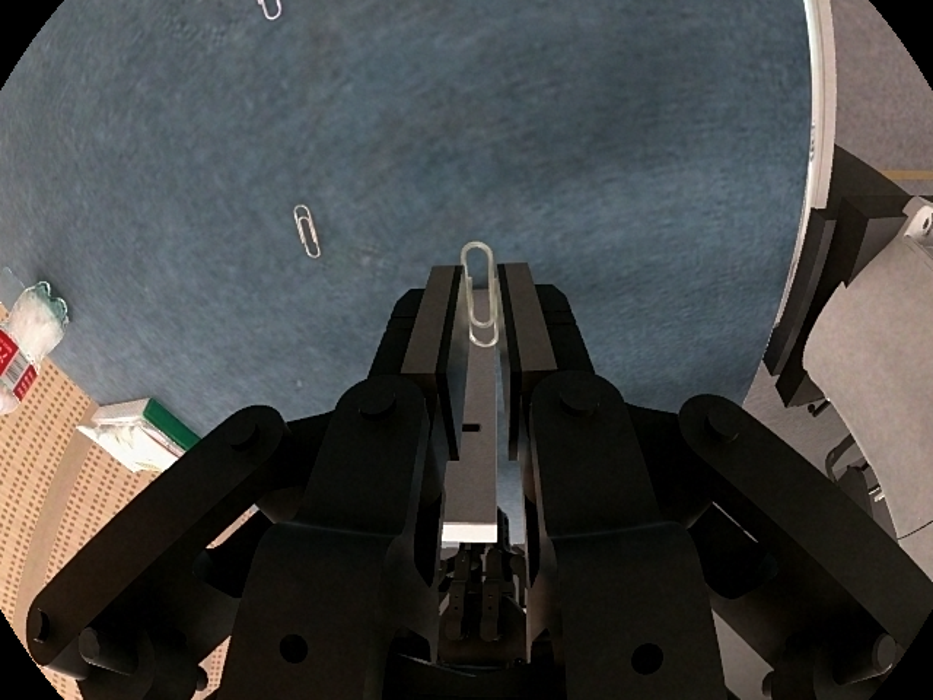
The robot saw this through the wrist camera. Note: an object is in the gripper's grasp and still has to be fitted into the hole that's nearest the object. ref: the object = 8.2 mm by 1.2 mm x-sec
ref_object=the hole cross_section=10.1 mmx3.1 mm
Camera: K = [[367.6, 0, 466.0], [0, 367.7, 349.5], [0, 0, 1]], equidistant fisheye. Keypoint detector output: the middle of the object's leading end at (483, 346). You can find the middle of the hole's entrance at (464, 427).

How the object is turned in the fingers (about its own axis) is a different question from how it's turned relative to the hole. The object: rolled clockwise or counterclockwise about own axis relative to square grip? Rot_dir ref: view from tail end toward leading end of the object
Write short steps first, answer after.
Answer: Across its leading end, its midline runs from (471, 345) to (495, 347)
Square in the fingers, that would run from (471, 346) to (496, 345)
So it's rolled about 11° clockwise
Final answer: Clockwise

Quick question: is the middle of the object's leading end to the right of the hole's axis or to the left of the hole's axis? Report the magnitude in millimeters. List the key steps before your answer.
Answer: Leading end at (483, 346), hole at (464, 427)
Gap along the axis ≈ 39.5 mm
Pushed straight in, it lands at (487, 426)
Its miss has a component of 22.6 px right
Scale that way ≈ 2.94 px/mm
Offset = 22.6 / 2.94 = 7.7 mm
Final answer: 7.7 mm right

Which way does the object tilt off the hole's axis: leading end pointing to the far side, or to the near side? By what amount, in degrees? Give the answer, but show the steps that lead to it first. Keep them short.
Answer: Leading end at (483, 346)
20 mm back along its center line: (480, 276)
If it were straight, that would be at (480, 283)
The difference has a component of 7.4 px to the far side
At about 2.64 px/mm, that's 7.4 / 2.64 = 2.8 mm
Its tail end leans asin(2.8 / 20) = 8° that way, so its leading end points to the near side
Final answer: 8° to the near side

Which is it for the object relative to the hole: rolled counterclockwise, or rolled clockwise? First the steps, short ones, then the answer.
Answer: Across its leading end, its midline runs from (471, 345) to (495, 347)
Matched to the hole, that would run from (471, 346) to (496, 345)
So it's rolled about 10° clockwise
Final answer: Clockwise

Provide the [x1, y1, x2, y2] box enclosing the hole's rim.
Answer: [449, 423, 479, 431]

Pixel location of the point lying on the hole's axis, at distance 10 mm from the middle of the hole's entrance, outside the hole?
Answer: (462, 411)

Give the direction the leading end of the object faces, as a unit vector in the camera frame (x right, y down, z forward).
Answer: [0.07, 0.78, 0.63]
